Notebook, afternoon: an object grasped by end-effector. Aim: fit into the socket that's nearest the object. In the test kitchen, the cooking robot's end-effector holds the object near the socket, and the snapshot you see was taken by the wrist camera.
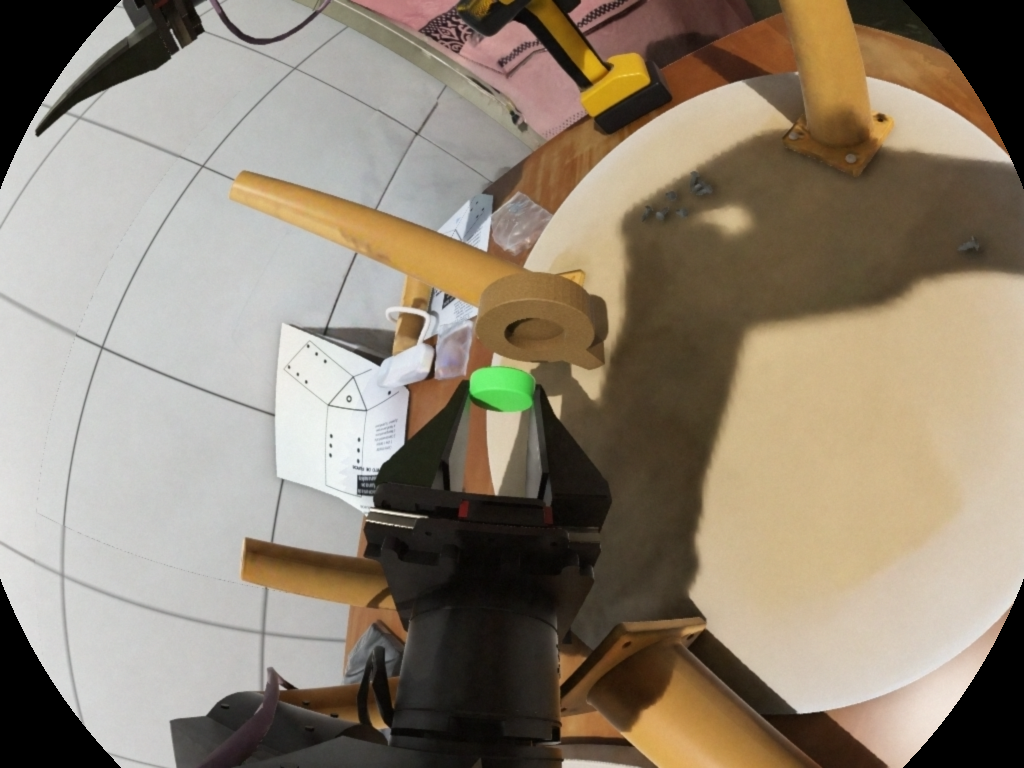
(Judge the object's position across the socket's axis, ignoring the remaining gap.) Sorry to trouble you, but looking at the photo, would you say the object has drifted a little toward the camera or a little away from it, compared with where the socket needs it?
toward
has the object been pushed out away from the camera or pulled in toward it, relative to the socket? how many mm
pulled in toward the camera, 4.6 mm
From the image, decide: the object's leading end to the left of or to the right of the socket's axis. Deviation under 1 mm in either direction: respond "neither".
left
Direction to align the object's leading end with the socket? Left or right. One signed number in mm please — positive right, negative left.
15.4
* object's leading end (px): (503, 380)
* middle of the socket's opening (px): (535, 335)
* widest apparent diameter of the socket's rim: 62 px
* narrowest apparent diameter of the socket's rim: 32 px
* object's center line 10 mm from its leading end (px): (501, 398)
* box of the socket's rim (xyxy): [504, 318, 565, 350]
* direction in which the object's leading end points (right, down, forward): [0.06, -0.92, 0.39]
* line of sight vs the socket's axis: 58.2°
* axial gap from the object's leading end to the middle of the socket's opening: 31.0 mm
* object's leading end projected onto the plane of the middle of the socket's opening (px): (507, 329)
